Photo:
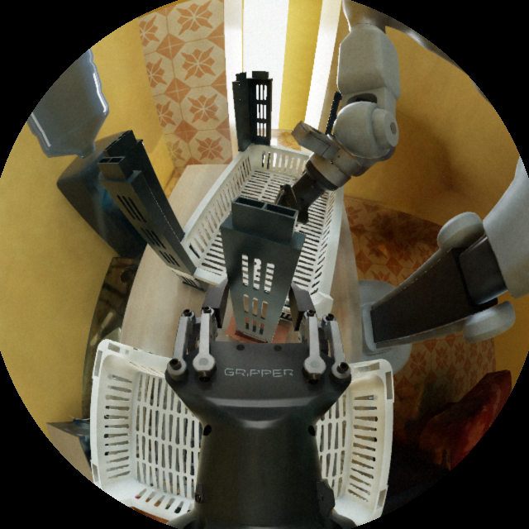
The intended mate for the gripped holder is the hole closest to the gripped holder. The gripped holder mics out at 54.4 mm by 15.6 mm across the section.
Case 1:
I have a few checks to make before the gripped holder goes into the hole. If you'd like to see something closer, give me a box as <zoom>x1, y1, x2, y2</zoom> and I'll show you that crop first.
<zoom>190, 270, 310, 390</zoom>
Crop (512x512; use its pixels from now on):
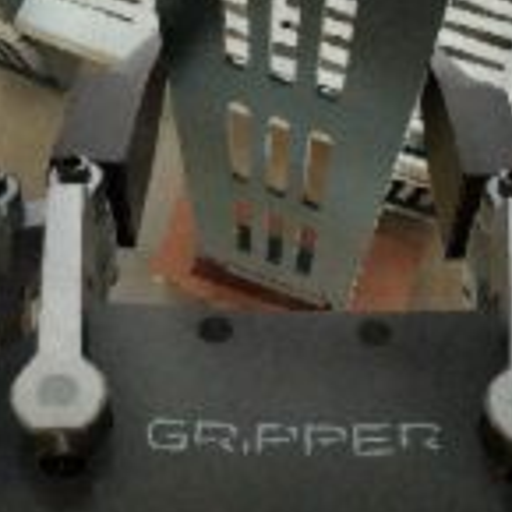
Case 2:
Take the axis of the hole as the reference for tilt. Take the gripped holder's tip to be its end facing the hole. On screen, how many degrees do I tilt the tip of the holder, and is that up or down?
12°, up
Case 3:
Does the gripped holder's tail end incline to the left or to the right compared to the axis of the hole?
right
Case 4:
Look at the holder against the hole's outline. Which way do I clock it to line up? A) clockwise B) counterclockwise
B
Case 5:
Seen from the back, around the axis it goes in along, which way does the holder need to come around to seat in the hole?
Counterclockwise
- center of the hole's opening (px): (266, 278)
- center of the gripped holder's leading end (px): (278, 278)
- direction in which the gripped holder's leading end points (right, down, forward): [-0.06, 0.63, 0.78]
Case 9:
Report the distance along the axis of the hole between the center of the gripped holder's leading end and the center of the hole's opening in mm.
Can't tell exactly from nearly end-on: probably 0 to 21 mm. A side view would help.
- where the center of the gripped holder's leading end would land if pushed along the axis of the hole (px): (278, 280)
